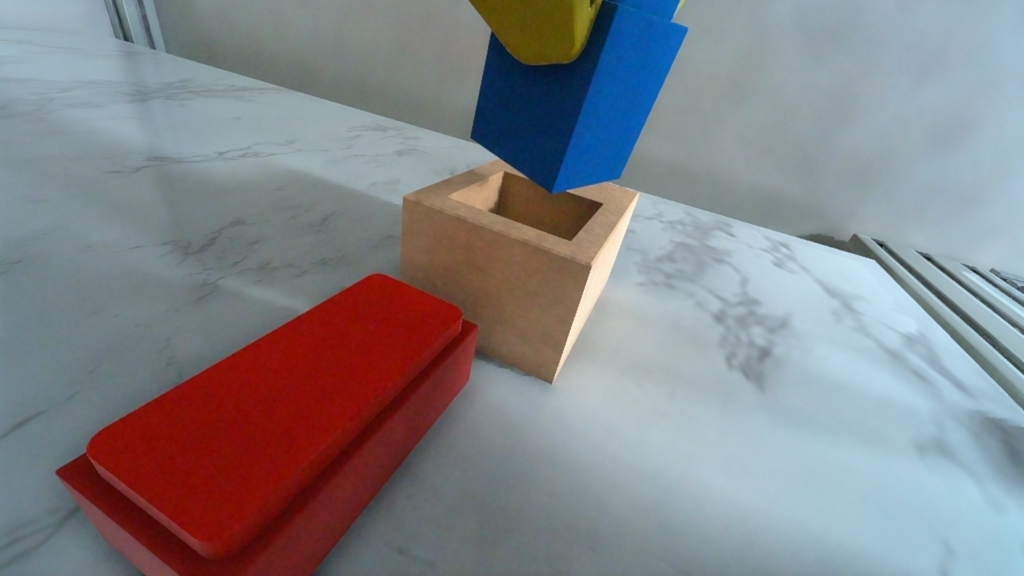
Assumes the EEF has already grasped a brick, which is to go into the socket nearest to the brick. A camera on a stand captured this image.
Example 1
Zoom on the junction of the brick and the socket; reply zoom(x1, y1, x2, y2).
zoom(350, 0, 660, 310)
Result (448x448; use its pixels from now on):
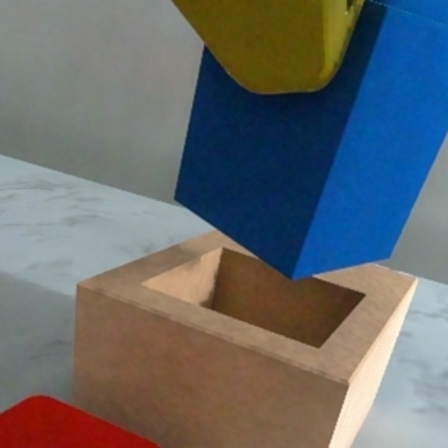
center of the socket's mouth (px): (262, 289)
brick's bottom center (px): (284, 230)
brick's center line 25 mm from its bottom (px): (330, 89)
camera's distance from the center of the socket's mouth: 12.2 cm
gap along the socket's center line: 13 mm
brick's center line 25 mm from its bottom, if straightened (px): (317, 84)
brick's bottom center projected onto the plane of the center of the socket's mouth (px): (270, 290)
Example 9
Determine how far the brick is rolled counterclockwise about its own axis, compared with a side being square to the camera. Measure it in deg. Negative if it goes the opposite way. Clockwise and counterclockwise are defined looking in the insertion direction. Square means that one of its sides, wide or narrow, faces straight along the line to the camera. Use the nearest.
-35.7
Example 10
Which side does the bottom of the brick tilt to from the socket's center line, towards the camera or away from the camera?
away
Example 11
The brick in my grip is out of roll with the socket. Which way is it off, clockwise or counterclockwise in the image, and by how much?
Clockwise, by 20.1°.
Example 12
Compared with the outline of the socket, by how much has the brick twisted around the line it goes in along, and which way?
Clockwise, 20.1°.
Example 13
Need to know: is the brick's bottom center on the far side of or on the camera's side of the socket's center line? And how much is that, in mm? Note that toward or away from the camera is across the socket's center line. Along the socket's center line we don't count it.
0 mm
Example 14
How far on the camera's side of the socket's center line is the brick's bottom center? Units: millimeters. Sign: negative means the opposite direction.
0
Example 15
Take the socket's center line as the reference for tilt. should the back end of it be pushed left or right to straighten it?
left
